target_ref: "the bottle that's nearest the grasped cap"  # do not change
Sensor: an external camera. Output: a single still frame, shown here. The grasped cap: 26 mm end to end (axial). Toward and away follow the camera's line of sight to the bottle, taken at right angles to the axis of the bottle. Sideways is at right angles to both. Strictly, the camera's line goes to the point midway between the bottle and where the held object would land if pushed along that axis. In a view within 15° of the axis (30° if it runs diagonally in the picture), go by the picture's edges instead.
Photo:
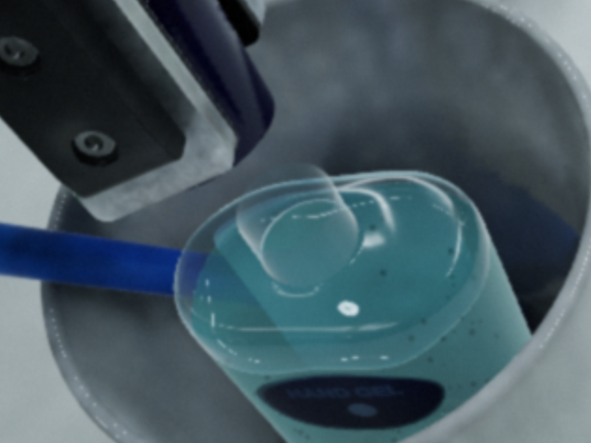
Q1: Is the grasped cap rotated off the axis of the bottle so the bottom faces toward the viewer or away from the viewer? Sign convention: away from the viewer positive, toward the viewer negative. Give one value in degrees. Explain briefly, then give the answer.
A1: If it were straight, the grasped cap would be seen about 45° from end-on
It's seen about 60° from end-on
Its tail end leans 60 - 45 = 15° away from the viewer, so its bottom points toward the viewer
Final answer: -15
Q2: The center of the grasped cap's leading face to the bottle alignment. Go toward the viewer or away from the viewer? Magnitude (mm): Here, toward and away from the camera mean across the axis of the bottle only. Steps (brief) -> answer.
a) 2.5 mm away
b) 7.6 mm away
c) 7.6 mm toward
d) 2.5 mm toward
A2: Bottom at (203,137), bottle at (308,245)
Gap along the axis ≈ 22.6 mm
Pushed straight on, it lands at (264,227)
Its miss has a component of 39.0 px away from the viewer
Scale that way ≈ 5.13 px/mm
Offset = 39.0 / 5.13 = 7.6 mm
Final answer: c
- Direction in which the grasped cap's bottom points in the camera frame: [0.38, 0.62, 0.68]
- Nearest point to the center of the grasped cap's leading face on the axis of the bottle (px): (250,155)
